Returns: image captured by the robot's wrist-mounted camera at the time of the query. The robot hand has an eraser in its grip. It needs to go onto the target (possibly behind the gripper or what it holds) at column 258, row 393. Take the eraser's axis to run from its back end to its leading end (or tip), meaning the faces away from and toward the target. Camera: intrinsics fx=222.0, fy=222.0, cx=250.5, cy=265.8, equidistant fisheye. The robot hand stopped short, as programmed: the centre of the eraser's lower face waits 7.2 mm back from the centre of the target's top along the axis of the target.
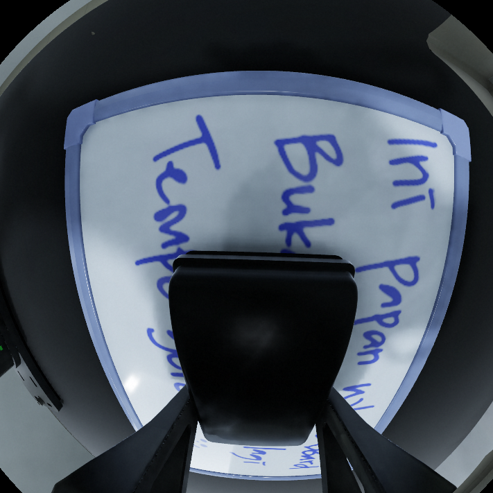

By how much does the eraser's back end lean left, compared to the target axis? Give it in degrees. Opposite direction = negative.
-1
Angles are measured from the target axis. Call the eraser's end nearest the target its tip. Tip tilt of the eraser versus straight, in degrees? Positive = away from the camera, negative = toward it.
-6°
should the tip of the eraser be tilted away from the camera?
yes
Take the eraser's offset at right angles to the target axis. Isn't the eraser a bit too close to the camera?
Yes
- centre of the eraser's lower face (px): x=259, y=370
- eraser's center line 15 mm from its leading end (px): x=258, y=398
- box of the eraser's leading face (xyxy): [181, 250, 346, 424]
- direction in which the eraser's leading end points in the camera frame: [0.05, -0.39, 0.92]
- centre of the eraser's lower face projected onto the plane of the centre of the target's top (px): x=259, y=360
